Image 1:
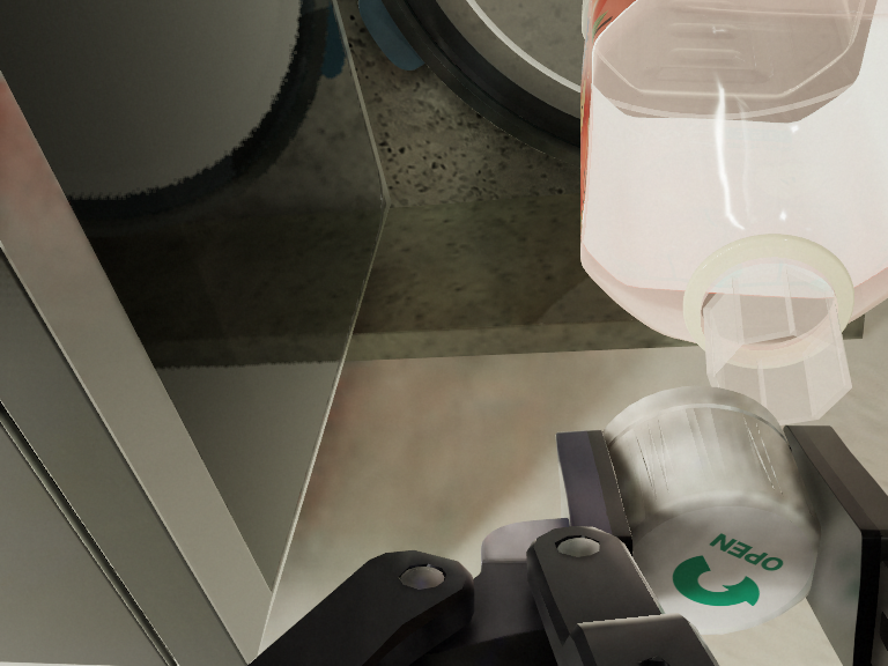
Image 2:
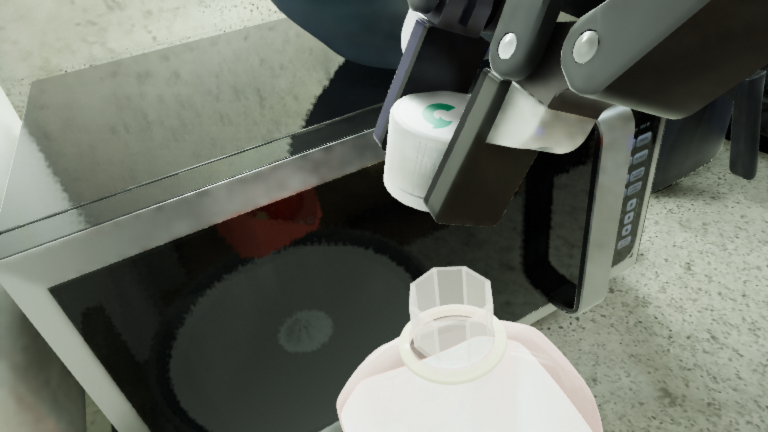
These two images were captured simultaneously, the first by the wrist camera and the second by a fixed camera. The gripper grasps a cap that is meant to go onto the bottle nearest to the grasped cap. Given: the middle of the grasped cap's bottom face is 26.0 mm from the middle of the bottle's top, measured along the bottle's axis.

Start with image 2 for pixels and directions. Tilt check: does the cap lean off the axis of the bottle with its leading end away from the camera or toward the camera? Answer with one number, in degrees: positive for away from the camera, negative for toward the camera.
4
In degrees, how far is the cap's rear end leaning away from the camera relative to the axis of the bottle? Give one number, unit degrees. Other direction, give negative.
-4
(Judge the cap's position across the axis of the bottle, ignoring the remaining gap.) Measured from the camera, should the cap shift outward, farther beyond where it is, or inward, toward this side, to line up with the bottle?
Inward
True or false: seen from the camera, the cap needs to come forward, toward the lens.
True
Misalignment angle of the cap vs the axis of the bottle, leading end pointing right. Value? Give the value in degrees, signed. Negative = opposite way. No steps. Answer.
-10
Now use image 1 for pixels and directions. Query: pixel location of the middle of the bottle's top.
x=779, y=381
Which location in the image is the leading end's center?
x=686, y=460
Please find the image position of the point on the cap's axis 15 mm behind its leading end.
x=702, y=529
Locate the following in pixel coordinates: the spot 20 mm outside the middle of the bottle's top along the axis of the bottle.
x=790, y=466
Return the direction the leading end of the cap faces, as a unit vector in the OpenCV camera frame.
[0.02, -0.58, 0.81]
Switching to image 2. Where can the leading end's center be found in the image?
x=438, y=183
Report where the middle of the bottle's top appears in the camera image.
x=450, y=294
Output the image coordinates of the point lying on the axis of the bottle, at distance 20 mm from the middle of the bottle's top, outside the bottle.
x=446, y=240
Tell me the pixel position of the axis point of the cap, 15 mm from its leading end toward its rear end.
x=444, y=138
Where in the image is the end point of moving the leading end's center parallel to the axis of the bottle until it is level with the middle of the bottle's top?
x=443, y=252
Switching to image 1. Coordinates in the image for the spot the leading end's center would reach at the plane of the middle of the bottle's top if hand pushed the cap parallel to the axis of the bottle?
x=682, y=348
